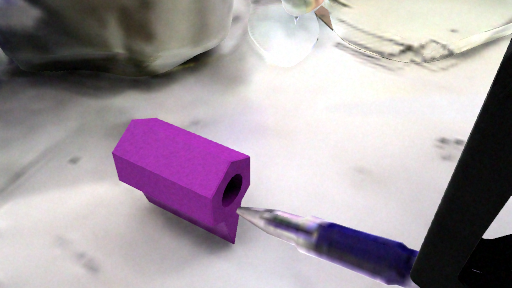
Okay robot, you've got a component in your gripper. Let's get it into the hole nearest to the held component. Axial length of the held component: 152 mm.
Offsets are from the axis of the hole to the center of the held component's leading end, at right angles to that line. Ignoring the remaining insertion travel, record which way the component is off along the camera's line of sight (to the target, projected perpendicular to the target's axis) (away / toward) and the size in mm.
Toward, 1.6 mm
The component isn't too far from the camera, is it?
No, it isn't.
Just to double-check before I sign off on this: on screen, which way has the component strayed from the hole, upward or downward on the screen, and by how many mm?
Downward, 5.1 mm
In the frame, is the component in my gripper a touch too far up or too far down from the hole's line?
down
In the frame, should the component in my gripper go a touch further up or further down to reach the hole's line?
up
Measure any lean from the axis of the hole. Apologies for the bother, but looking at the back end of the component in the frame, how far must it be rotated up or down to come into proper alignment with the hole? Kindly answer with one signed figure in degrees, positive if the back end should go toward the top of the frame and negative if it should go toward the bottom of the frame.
-5°
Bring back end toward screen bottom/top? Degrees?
Toward screen bottom, 5°
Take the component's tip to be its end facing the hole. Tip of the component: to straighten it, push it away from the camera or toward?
Toward
